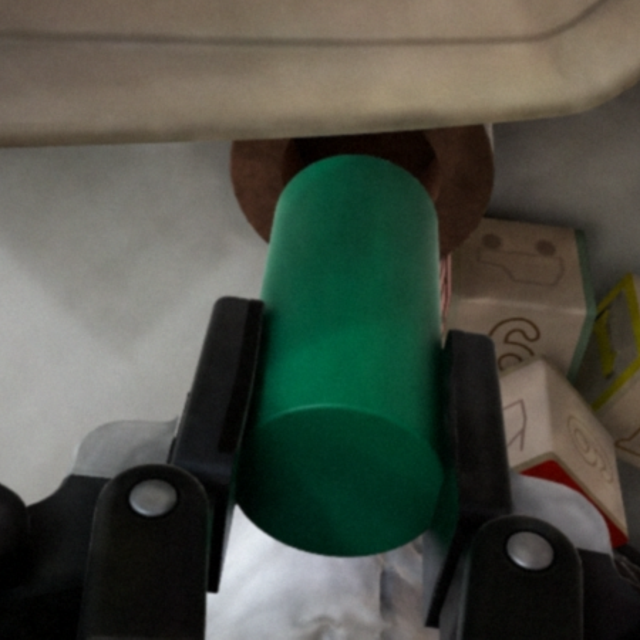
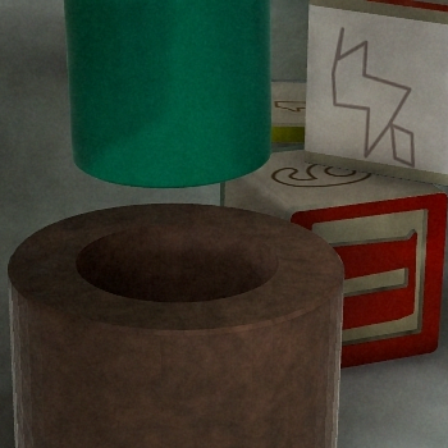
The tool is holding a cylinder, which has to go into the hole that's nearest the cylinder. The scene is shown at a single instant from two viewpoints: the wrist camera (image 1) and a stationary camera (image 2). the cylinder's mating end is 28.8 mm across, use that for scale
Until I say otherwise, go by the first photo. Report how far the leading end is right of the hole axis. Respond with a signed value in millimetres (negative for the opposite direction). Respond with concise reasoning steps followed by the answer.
Leading end at [355, 225], hole at [360, 177]
Gap along the axis ≈ 16.5 mm
Pushed straight in, it lands at [361, 174]
Its miss has a component of 1.1 px right
Scale that way ≈ 5.4 px/mm
Offset = 1.1 / 5.4 = 0.2 mm
Final answer: 0.2
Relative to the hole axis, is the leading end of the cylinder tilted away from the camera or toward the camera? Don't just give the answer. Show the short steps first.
If it were straight, the cylinder would be seen about 35° from end-on
It's seen about 33° from end-on
Its back end leans 35 - 33 = 2° toward the camera, so its leading end points away from the camera
Final answer: away
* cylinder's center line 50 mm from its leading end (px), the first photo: [339, 428]
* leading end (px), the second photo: [172, 155]
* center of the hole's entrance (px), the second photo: [178, 261]
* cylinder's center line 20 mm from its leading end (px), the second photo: [167, 18]
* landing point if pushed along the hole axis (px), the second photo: [172, 261]
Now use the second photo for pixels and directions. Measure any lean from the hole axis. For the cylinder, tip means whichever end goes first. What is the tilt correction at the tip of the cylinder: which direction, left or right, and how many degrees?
Left, 2°
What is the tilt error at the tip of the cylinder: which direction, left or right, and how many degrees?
Right, 2°
